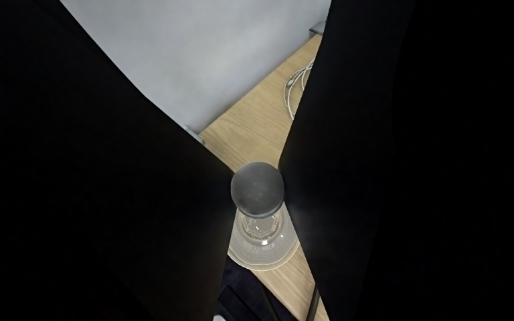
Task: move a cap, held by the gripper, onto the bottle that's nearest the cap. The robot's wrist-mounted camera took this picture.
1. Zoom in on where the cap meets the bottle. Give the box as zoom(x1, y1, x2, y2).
zoom(190, 130, 340, 280)
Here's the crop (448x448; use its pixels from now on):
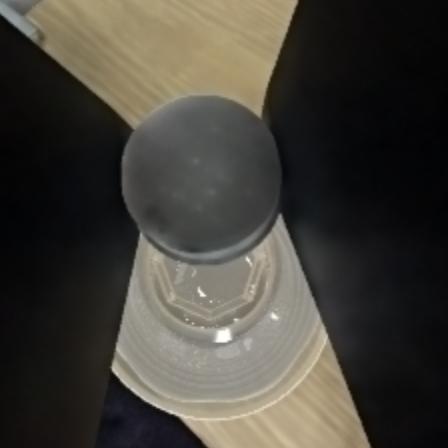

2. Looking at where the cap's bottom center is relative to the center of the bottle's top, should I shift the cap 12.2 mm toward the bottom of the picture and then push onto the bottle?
Not yet. Tilt the cap's tail end 4.0 degrees right, pivoting on its bottom. Then make that move, and guide it straight on.

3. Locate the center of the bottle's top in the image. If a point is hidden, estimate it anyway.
(209, 256)

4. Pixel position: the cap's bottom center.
(205, 183)

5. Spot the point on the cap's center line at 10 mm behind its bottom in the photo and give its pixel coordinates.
(200, 169)

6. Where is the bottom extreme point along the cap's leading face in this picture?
(205, 266)

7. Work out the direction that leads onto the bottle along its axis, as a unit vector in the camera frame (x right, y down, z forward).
[0.02, 0.41, 0.91]

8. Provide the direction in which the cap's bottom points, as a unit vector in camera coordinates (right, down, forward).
[0.09, 0.41, 0.91]

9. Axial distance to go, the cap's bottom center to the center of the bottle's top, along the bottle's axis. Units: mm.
Unclear from nearly end-on: probably 1 to 12 mm. A look from the side would help.

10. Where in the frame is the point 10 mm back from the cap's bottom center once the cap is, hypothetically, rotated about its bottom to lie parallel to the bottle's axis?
(204, 169)

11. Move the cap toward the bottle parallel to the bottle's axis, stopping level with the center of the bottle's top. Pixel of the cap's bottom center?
(205, 190)
